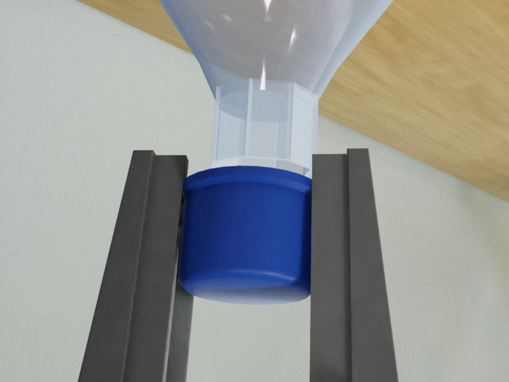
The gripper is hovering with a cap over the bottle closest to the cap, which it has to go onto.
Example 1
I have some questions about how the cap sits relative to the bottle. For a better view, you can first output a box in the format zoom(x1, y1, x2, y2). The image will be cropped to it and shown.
zoom(140, 10, 390, 260)
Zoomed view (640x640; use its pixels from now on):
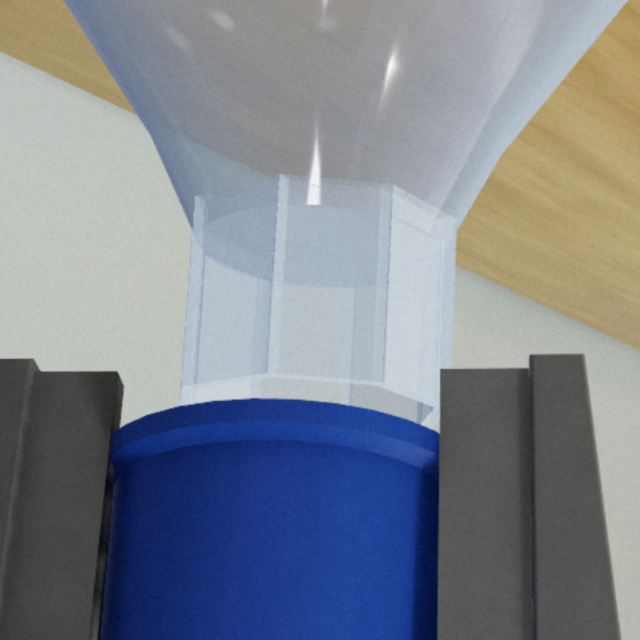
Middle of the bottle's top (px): (309, 409)
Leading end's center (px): (286, 473)
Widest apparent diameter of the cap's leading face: 374 px
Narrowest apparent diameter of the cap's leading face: 133 px
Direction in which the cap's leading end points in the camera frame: [0.04, -0.93, 0.36]
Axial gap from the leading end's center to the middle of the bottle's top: 8.9 mm
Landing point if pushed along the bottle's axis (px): (292, 378)
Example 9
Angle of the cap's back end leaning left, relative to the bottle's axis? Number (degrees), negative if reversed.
-0.7
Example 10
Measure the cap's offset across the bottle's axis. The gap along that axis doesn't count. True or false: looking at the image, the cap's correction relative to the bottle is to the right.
True
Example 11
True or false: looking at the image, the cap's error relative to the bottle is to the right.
False
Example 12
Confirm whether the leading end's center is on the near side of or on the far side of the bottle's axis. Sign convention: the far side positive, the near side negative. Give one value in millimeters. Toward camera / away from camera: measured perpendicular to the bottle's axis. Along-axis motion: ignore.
-11.9
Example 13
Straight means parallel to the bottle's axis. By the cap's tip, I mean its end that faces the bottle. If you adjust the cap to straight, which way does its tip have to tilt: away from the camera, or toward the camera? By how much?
Toward the camera, 9.6 degrees
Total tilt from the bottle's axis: 9.6 degrees
